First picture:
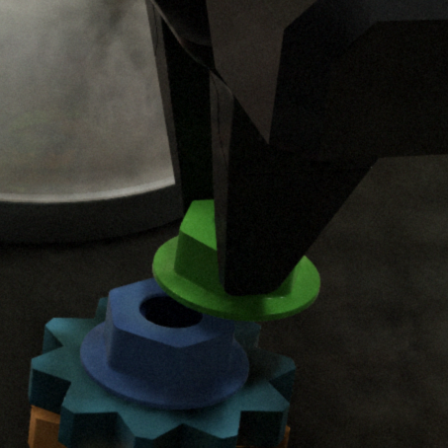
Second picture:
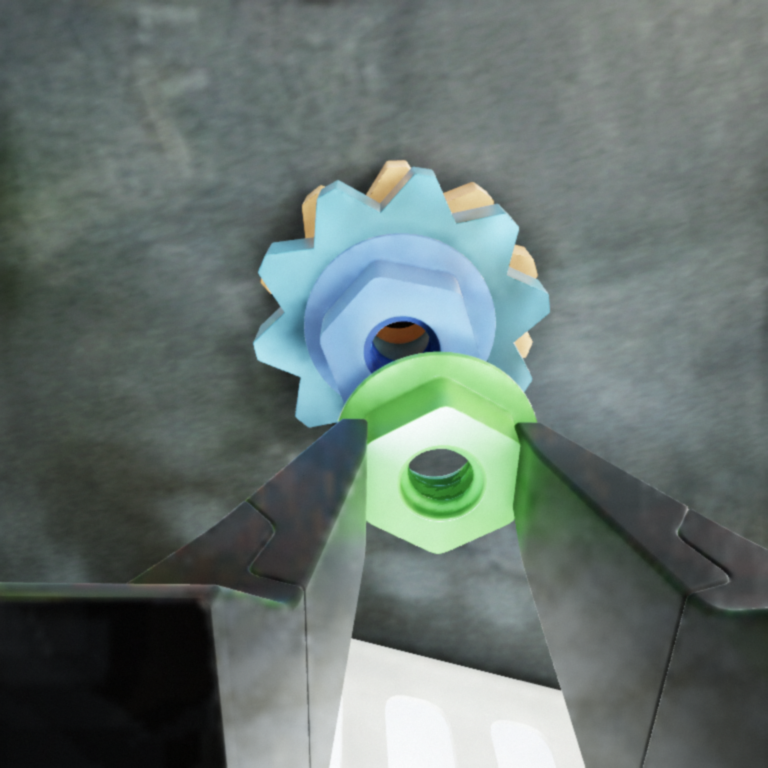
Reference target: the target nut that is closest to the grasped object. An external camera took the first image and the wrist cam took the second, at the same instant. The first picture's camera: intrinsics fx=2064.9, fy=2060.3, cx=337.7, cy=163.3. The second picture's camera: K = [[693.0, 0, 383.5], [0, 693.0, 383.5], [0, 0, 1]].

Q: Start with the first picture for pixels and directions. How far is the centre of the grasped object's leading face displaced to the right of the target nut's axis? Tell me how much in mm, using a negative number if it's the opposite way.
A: 11.9
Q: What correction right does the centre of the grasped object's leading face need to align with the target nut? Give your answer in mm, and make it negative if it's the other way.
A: -11.9
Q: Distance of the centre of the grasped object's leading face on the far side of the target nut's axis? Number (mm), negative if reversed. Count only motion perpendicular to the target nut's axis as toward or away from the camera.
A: 11.2
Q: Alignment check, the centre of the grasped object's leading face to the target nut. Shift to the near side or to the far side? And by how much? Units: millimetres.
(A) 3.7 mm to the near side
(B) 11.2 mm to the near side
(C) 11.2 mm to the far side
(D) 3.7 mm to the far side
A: B
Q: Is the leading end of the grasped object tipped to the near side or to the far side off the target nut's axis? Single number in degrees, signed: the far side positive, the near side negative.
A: 0
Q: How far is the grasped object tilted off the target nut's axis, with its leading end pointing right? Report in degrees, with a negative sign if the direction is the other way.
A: 0
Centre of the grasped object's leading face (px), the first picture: (235, 278)
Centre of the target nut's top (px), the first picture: (171, 309)
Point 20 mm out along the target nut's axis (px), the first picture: (183, 222)
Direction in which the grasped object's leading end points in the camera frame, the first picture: [-0.16, 0.88, 0.44]
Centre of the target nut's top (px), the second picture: (402, 353)
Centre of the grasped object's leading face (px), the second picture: (435, 443)
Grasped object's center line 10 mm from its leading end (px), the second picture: (440, 476)
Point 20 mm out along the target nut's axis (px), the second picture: (406, 410)
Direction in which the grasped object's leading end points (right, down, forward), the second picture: [-0.01, -0.43, 0.90]
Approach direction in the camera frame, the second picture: [-0.01, -0.43, 0.90]
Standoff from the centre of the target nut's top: 2.7 mm
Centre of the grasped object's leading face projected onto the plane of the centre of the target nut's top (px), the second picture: (434, 435)
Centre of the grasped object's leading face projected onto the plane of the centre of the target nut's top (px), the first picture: (234, 289)
